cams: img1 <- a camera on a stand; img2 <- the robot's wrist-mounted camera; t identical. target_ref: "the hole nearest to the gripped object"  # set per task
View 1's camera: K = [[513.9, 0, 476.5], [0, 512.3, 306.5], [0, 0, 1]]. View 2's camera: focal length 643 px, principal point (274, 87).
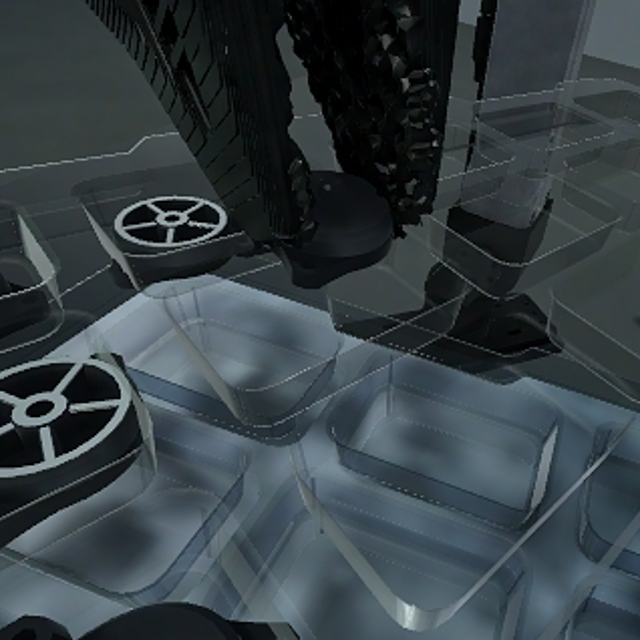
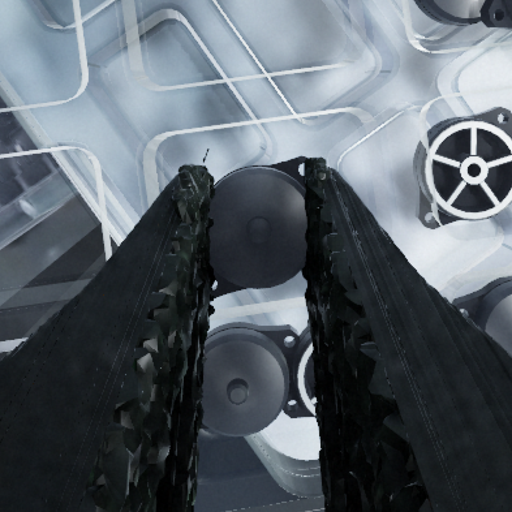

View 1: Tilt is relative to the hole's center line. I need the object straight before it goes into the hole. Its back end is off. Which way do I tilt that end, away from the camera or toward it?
Away from the camera.
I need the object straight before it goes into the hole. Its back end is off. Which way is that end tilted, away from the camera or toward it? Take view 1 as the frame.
Toward the camera.
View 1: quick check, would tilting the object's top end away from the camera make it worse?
no
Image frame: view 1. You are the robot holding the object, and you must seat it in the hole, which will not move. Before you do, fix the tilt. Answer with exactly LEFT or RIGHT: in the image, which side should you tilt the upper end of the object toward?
LEFT
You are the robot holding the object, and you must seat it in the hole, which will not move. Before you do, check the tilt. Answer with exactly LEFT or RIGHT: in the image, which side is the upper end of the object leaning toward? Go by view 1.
RIGHT
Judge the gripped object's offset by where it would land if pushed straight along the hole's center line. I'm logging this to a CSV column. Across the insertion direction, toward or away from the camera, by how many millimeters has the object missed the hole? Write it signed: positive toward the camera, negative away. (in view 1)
-4.2
